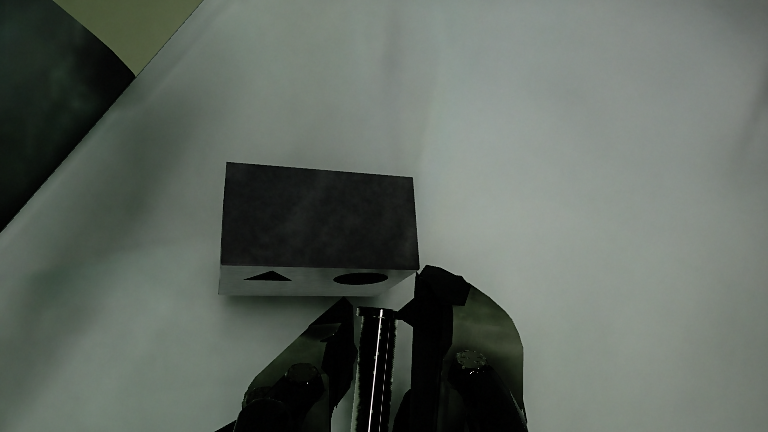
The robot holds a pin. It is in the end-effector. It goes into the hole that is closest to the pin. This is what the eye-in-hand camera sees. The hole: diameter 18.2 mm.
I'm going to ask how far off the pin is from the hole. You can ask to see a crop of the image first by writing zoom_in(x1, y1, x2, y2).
zoom_in(230, 182, 480, 432)
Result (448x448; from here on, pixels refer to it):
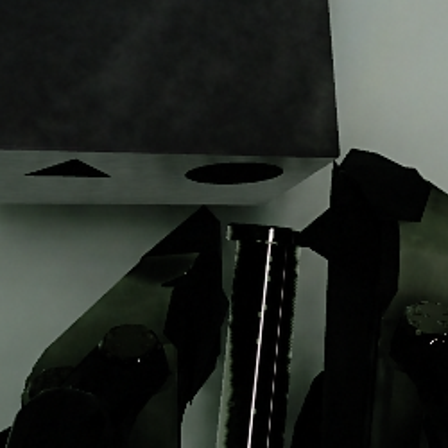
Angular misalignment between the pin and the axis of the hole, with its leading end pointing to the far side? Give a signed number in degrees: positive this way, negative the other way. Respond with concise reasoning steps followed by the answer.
If it were straight, the pin would be seen about 81° from end-on
It's seen about 88° from end-on
Its rear end leans 88 - 81 = 7° to the far side, so its leading end points to the near side
Final answer: -7
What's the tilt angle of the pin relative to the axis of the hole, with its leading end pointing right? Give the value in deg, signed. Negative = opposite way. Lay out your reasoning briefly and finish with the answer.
Leading end at (270, 227)
30 mm back along its center line: (254, 396)
If it were straight, that would be at (279, 399)
The difference has a component of 24.3 px left
At about 5.66 px/mm, that's 24.3 / 5.66 = 4.3 mm
Its rear end leans asin(4.3 / 30) = 8° that way, so its leading end points right
Final answer: 8
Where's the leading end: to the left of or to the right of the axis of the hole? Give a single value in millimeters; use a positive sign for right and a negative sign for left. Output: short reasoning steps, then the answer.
Leading end at (270, 227), hole at (234, 173)
Gap along the axis ≈ 9.9 mm
Pushed straight in, it lands at (268, 174)
Its miss has a component of 33.6 px right
Scale that way ≈ 5.33 px/mm
Offset = 33.6 / 5.33 = 6.3 mm
Final answer: 6.3
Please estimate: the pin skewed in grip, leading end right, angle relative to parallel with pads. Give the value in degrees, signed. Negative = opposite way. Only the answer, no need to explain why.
4
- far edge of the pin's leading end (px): (270, 228)
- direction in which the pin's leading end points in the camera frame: [0.09, -0.97, 0.20]
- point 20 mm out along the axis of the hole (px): (238, 283)
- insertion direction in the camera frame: [-0.05, -0.94, 0.33]
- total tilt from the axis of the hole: 11°
